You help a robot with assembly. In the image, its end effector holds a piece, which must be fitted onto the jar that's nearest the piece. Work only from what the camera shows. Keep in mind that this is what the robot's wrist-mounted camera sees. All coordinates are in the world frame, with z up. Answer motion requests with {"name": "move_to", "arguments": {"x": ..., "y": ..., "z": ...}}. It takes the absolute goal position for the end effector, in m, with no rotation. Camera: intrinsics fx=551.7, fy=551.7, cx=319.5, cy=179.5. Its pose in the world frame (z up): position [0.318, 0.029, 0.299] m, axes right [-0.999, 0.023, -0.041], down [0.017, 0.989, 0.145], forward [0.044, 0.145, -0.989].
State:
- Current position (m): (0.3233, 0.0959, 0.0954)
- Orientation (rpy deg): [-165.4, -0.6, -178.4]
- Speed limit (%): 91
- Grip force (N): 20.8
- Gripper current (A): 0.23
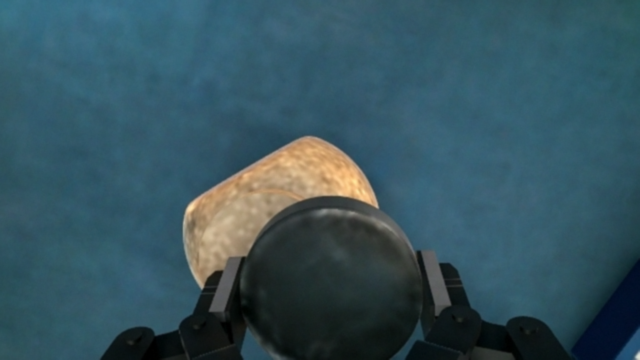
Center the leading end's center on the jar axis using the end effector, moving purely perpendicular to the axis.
{"name": "move_to", "arguments": {"x": 0.3478, "y": 0.0906, "z": 0.0954}}

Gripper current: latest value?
0.23 A
